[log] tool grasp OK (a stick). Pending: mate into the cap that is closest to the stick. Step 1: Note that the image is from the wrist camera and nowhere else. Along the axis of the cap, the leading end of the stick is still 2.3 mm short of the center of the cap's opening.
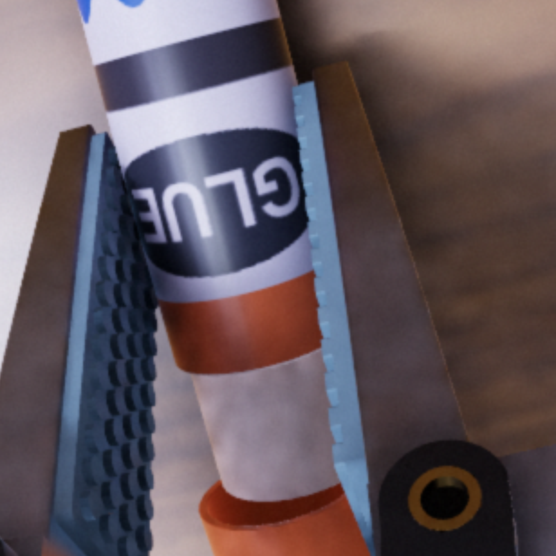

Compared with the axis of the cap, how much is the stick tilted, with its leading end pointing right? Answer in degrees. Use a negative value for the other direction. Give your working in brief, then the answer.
Leading end at (297, 464)
50 mm back along its center line: (211, 135)
If it were straight, that would be at (204, 137)
The difference has a component of 7.4 px right
At about 7.28 px/mm, that's 7.4 / 7.28 = 1.0 mm
Its back end leans asin(1.0 / 50) = 1° that way, so its leading end points left
So: -1

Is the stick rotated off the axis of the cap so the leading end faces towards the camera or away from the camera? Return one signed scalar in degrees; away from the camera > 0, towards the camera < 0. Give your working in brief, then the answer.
If it were straight, the stick would be seen about 67° from end-on
It's seen about 66° from end-on
Its back end leans 67 - 66 = 1° towards the camera, so its leading end points away from the camera
So: 1

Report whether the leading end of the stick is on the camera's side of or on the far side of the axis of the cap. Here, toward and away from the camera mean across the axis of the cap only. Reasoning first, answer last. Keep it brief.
Leading end at (297, 464), cap at (282, 485)
Gap along the axis ≈ 2.3 mm
Pushed straight in, it lands at (300, 477)
Its miss has a component of 2.7 px away from the camera
Scale that way ≈ 2.69 px/mm
Offset = 2.7 / 2.69 = 1.0 mm
So: far side
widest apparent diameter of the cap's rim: 159 px
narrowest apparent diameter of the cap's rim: 63 px
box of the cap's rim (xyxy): [206, 450, 358, 525]
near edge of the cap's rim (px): (291, 518)
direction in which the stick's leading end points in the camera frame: [0.25, 0.95, 0.17]
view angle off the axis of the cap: 66°
